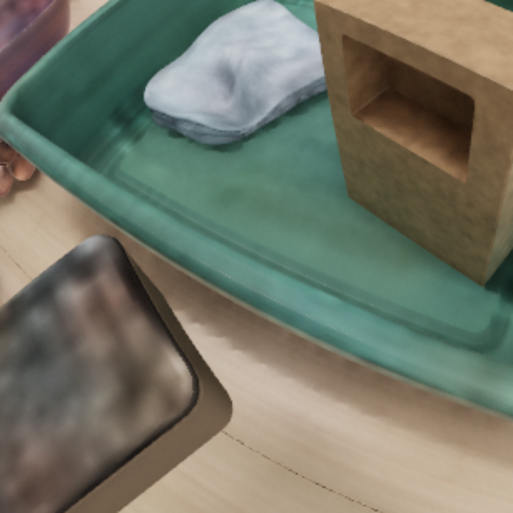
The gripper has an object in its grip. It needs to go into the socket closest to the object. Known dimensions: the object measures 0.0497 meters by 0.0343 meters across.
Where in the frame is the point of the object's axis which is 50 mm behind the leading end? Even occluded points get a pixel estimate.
(40, 430)
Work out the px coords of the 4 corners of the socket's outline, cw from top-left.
(340, 32), (476, 99), (465, 183), (351, 115)
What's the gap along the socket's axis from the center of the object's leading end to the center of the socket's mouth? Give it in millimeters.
92.2 mm
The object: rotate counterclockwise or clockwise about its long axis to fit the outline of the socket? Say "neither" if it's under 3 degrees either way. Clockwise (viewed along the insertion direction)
Counterclockwise
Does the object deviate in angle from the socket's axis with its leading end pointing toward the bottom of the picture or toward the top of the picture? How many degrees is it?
Down, 9 degrees
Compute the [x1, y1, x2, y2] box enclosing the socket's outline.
[340, 32, 476, 183]
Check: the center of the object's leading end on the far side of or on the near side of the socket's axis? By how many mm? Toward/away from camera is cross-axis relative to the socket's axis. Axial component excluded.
Far side, 0.4 mm
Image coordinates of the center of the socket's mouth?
(403, 108)
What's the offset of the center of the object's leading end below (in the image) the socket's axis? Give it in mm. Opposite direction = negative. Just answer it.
+0.5
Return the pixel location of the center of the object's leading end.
(173, 323)
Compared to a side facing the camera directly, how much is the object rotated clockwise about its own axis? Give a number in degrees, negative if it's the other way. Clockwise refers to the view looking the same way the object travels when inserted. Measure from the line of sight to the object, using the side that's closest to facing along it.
-26
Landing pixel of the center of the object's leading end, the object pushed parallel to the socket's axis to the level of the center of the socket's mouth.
(403, 109)
